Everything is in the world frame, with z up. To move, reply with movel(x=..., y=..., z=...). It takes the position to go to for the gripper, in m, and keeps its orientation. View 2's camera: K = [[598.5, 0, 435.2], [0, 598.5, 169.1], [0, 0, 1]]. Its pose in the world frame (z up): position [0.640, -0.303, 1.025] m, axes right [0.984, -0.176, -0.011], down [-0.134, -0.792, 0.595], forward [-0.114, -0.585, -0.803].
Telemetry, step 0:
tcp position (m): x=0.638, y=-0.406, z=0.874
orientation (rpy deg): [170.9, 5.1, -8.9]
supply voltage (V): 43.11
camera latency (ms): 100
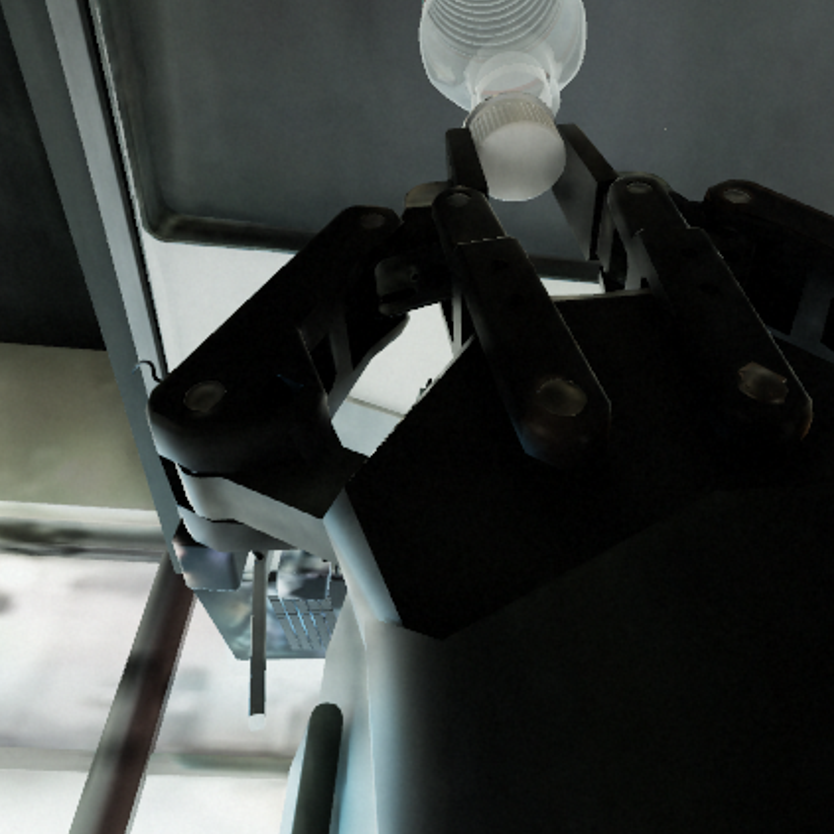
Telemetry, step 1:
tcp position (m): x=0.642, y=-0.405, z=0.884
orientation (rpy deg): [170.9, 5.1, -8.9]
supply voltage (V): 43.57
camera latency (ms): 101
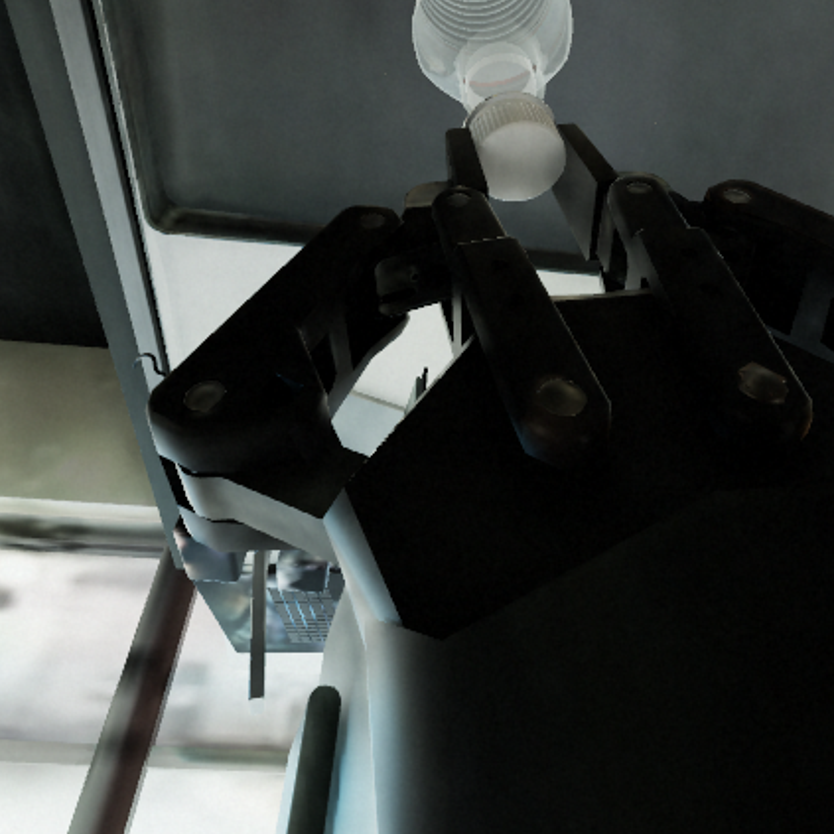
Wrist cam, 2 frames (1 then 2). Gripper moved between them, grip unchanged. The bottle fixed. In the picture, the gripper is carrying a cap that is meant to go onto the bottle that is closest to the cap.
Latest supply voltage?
43.57 V

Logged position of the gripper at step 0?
x=0.638, y=-0.406, z=0.874
